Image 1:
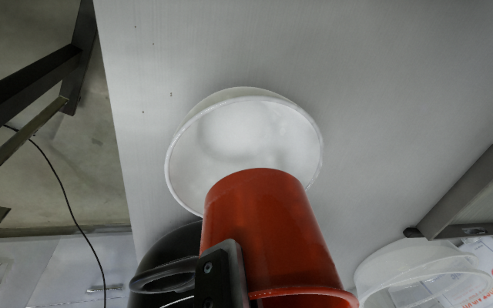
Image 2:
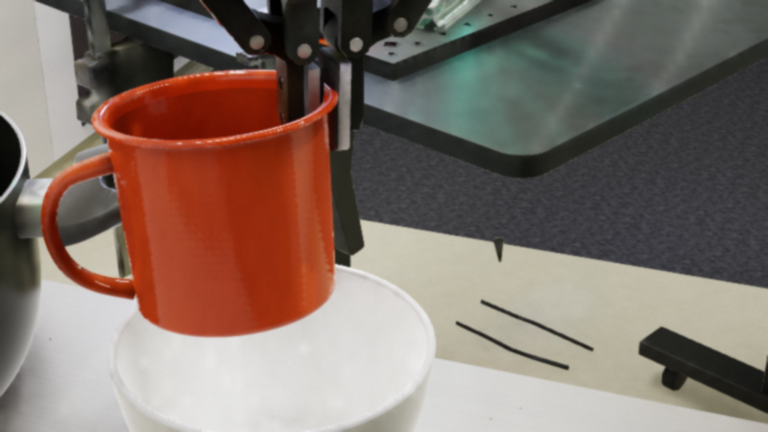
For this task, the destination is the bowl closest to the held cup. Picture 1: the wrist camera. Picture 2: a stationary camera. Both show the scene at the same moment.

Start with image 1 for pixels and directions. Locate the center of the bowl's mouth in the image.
(248, 172)
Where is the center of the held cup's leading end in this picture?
(254, 201)
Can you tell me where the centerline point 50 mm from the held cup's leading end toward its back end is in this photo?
(264, 265)
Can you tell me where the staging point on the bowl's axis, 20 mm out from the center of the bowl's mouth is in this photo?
(253, 189)
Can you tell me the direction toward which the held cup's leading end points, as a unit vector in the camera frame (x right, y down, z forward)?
[-0.09, -0.66, 0.75]
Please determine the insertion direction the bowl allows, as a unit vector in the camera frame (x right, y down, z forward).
[-0.18, -0.59, 0.78]
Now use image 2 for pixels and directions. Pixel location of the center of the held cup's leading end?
(237, 295)
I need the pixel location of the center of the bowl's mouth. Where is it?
(273, 338)
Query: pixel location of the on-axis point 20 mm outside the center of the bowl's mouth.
(271, 296)
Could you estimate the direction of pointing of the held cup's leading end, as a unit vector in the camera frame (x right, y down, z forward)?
[0.06, 0.93, 0.37]
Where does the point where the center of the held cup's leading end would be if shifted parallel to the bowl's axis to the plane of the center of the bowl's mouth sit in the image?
(240, 337)
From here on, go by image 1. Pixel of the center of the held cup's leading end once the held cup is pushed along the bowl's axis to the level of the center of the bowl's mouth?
(250, 183)
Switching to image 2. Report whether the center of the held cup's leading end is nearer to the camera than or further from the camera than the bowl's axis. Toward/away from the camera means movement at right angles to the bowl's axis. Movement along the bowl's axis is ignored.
Further
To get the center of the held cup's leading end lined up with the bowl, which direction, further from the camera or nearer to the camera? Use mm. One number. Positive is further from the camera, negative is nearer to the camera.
-3
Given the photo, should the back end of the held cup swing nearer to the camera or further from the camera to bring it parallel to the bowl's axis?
Nearer
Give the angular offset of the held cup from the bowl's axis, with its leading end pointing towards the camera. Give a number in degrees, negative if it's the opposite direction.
6
